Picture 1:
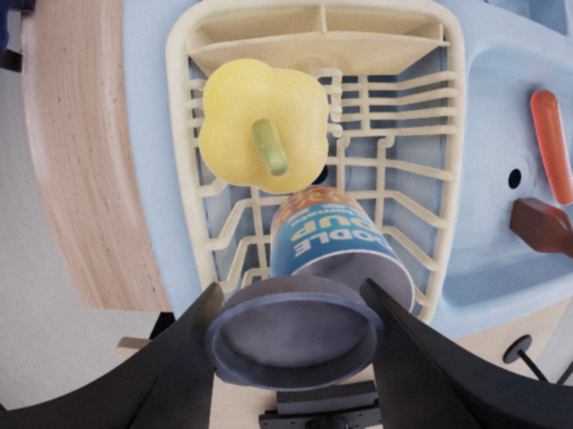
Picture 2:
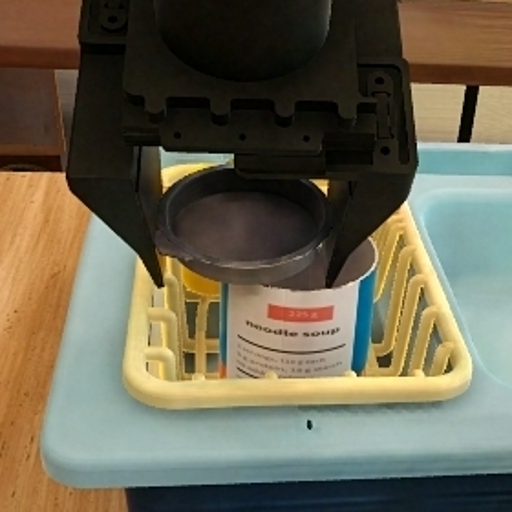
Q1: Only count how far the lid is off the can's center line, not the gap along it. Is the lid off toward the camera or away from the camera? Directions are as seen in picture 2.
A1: toward the camera
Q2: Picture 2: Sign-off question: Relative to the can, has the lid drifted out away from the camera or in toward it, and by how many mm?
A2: In toward the camera, 1.8 mm
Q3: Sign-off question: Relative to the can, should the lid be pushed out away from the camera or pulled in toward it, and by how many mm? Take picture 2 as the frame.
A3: Out away from the camera, 1.8 mm
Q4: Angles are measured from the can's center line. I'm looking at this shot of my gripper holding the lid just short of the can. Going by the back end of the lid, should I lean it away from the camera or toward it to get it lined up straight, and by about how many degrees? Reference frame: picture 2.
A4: Away from the camera, 7.9°
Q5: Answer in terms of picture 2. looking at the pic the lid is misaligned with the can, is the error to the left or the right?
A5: to the left
